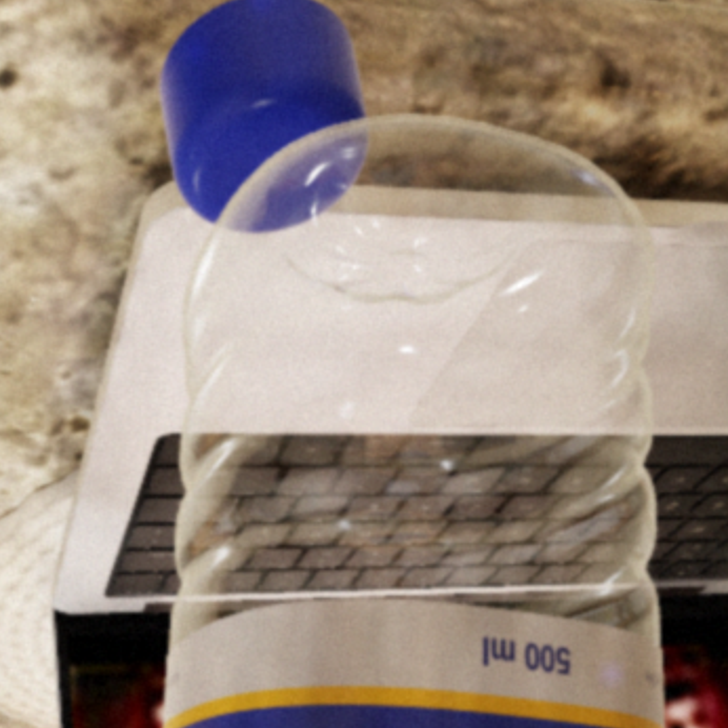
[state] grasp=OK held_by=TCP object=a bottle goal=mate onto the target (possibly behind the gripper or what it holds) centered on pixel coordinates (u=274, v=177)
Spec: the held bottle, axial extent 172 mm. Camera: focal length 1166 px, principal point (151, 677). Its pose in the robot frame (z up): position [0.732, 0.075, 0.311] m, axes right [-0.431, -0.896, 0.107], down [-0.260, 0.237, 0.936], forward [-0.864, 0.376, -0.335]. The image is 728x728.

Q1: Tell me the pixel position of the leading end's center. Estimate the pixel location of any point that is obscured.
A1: (404, 226)
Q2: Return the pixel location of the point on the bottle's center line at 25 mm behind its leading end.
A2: (402, 383)
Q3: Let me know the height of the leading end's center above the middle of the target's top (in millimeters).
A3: 14 mm
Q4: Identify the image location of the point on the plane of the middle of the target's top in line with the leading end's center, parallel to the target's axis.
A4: (388, 150)
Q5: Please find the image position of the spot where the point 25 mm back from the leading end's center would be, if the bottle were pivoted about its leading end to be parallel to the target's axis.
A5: (436, 369)
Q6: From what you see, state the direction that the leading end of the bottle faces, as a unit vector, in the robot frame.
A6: [0.06, -0.21, -0.98]
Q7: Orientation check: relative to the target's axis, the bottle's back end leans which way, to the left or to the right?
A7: left
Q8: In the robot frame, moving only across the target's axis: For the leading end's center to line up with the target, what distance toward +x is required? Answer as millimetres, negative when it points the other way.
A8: +4
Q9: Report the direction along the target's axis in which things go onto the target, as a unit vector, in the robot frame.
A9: [0.00, 0.00, -1.00]
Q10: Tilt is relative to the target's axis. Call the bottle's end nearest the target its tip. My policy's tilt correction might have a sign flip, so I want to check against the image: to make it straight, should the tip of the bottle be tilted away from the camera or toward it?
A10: The tip should be tilted away from the camera.
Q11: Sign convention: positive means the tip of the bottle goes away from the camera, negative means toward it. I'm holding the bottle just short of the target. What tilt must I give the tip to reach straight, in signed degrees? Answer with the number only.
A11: 6
